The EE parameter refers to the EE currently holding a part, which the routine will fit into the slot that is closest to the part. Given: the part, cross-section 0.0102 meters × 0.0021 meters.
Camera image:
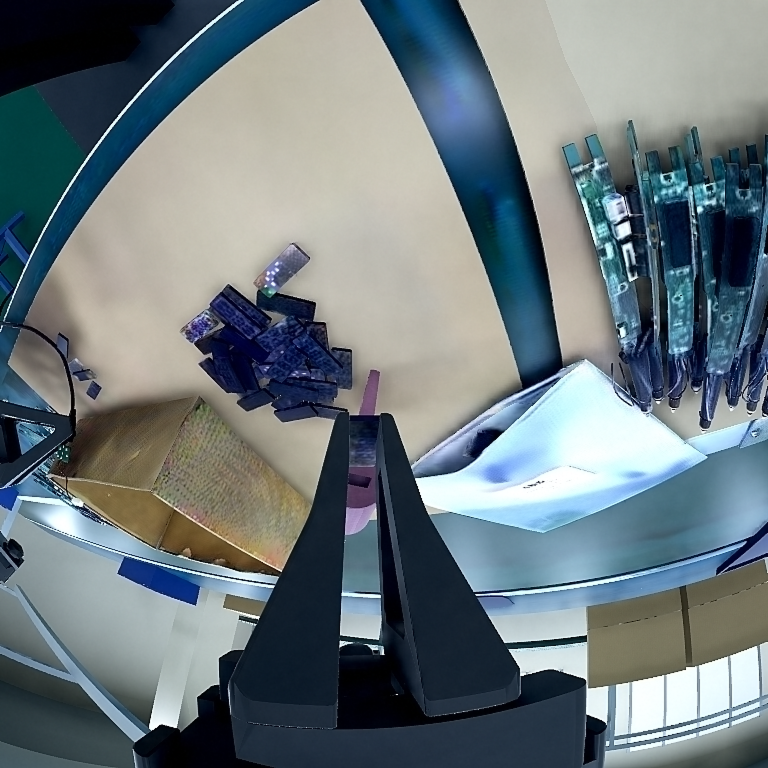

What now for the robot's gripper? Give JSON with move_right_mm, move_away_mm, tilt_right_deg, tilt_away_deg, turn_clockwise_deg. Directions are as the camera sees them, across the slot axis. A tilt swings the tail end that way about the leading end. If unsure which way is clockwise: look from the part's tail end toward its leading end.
{"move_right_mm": 0.1, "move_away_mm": 4.7, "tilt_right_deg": 6, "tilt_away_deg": 1, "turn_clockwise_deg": 12}

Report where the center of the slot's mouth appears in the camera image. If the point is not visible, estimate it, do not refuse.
(355, 479)

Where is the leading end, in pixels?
(360, 464)

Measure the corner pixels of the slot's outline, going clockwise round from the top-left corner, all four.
(340, 471), (371, 477), (370, 488), (338, 481)

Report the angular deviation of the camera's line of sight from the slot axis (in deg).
26.6 degrees

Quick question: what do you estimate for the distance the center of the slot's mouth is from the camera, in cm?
15.3 cm

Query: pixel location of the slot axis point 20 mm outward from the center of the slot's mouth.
(363, 456)

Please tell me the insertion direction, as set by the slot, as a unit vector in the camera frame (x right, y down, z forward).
[-0.21, 0.64, 0.74]

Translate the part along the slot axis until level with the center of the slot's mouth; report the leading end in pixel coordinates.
(351, 489)

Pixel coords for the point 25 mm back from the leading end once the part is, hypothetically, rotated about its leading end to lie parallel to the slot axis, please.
(373, 425)
